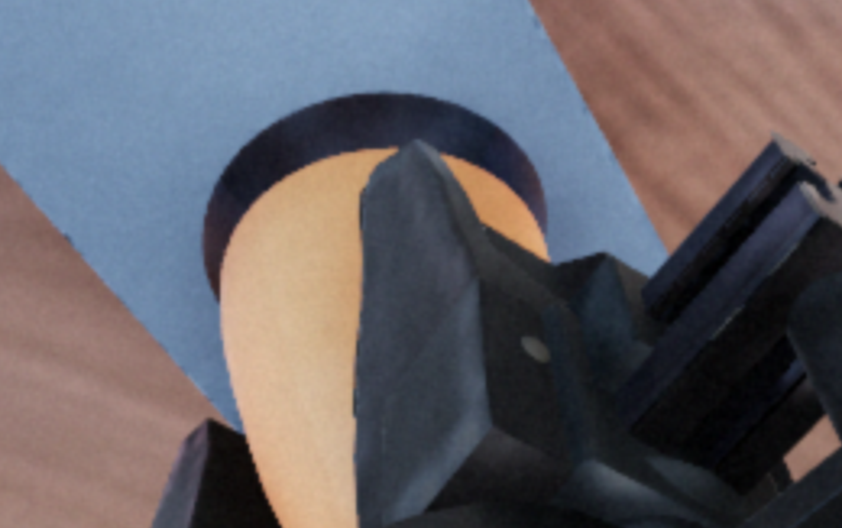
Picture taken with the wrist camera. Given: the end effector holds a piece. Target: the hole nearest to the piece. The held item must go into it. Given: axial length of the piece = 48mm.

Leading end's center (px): (384, 279)
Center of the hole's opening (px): (377, 242)
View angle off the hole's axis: 34.6°
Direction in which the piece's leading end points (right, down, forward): [-0.10, -0.51, 0.86]
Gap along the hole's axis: 2.0 mm
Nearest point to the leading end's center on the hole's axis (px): (379, 252)
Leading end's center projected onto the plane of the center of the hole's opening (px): (382, 269)
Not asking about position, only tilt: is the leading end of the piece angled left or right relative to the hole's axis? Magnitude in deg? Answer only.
1.2° right
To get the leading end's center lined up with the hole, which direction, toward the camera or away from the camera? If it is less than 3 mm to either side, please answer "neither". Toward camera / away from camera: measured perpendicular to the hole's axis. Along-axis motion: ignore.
Toward
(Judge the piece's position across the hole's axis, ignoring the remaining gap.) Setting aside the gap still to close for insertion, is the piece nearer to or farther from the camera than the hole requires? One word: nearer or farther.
farther
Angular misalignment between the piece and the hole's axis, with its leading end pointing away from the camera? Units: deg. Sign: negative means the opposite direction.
-0.7
